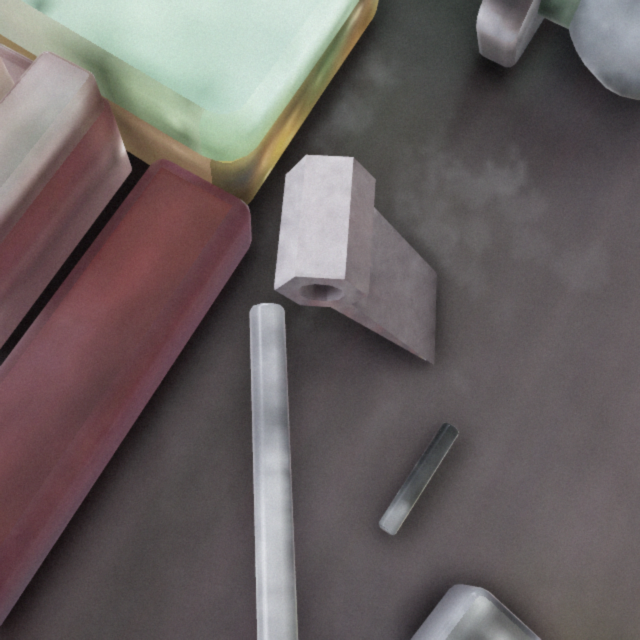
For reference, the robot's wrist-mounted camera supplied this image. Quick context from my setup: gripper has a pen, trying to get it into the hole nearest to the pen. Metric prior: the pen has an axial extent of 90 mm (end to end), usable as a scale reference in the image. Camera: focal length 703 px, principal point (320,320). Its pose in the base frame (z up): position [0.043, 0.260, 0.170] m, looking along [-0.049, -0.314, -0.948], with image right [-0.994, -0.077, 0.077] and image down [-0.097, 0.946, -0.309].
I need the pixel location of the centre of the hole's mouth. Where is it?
(321,292)
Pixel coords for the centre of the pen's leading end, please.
(266,307)
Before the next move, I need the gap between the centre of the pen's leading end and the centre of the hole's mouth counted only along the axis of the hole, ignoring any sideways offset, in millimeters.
4.8
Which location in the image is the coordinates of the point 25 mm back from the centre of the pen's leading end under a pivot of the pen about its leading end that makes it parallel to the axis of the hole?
(252,442)
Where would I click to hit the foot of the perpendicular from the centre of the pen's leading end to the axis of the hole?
(319,316)
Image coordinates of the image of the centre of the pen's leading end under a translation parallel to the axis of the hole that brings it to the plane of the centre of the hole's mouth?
(269,283)
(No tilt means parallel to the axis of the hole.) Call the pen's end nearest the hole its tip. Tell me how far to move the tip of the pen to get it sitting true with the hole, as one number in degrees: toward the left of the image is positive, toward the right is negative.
-8°
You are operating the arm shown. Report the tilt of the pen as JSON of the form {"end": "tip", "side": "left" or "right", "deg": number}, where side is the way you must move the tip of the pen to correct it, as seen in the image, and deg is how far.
{"end": "tip", "side": "right", "deg": 8}
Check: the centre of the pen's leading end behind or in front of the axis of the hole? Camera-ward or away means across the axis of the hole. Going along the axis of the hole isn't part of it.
in front
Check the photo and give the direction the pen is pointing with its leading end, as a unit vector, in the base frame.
[0.13, -0.99, -0.02]
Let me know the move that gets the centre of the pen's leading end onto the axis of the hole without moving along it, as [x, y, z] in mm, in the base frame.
[-9.9, 0.0, -2.5]
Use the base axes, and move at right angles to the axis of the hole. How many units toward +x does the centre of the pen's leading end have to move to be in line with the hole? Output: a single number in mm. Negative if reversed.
-9.9
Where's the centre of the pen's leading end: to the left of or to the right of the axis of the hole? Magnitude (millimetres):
9.9 mm left
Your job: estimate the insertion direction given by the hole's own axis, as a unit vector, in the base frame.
[0.00, -1.00, 0.00]
